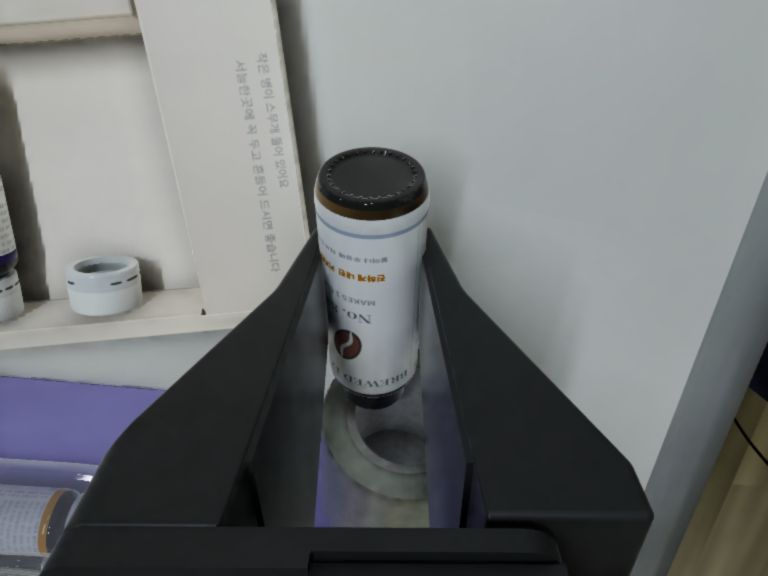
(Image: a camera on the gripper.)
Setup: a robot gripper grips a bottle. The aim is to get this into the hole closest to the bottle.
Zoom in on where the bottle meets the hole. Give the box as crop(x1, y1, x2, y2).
crop(140, 90, 560, 510)
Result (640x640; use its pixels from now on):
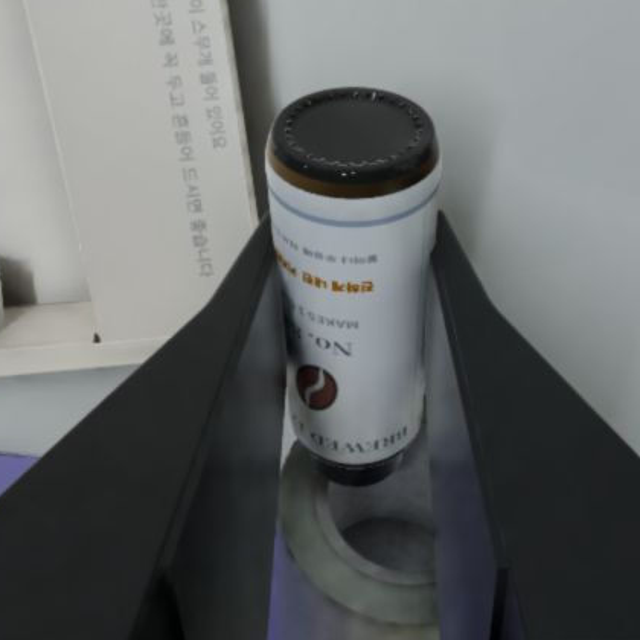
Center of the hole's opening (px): (405, 496)
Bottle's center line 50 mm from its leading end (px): (354, 243)
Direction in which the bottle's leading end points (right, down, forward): [-0.01, 0.73, 0.69]
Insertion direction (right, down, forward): [-0.08, 0.65, 0.76]
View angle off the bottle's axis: 36.7°
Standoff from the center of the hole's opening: 6.0 mm
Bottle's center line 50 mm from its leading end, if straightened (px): (380, 269)
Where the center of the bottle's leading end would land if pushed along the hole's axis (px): (354, 463)
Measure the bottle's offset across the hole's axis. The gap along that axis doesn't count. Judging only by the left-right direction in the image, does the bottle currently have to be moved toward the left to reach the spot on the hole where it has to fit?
No
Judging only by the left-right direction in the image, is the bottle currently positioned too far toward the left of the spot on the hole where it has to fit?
Yes
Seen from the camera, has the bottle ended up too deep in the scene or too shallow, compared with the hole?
Too deep
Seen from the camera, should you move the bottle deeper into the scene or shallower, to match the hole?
Shallower
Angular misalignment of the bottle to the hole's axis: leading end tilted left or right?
Right
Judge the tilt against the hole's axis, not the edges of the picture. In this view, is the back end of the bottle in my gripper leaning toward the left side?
Yes
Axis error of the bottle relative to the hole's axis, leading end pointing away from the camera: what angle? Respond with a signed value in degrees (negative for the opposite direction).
-5.3
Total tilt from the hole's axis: 7.5°
